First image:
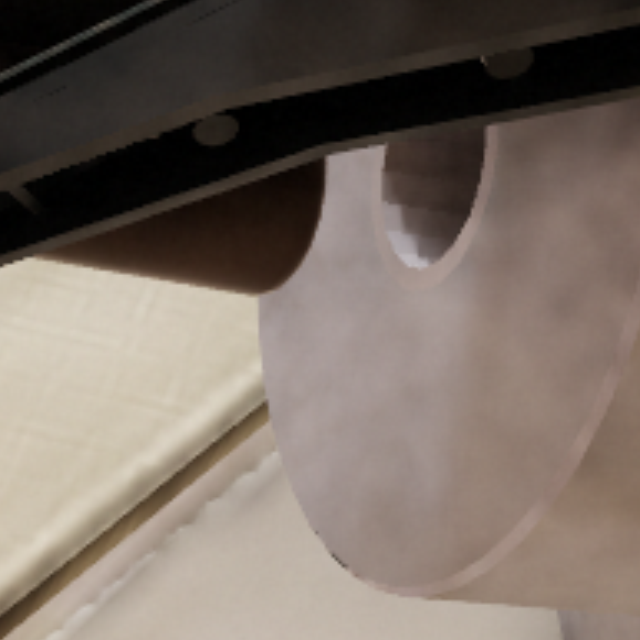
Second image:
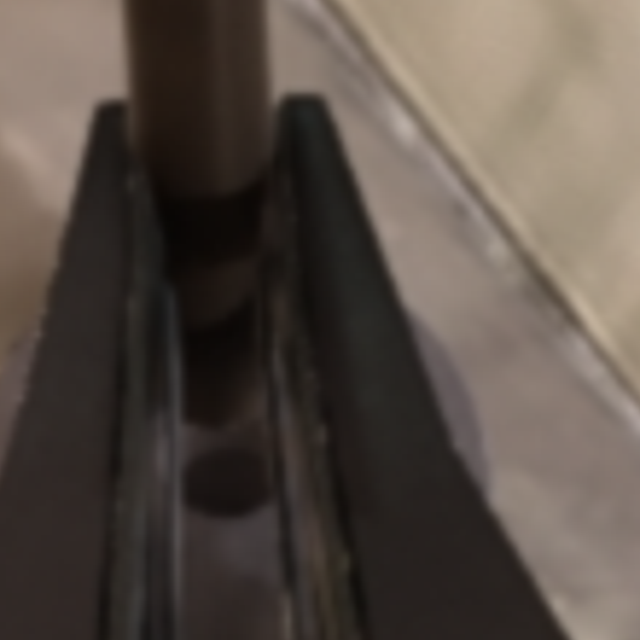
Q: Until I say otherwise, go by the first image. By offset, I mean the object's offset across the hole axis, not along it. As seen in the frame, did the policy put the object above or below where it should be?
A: Below
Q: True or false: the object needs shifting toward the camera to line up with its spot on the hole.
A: True
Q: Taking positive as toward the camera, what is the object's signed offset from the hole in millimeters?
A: -3 mm
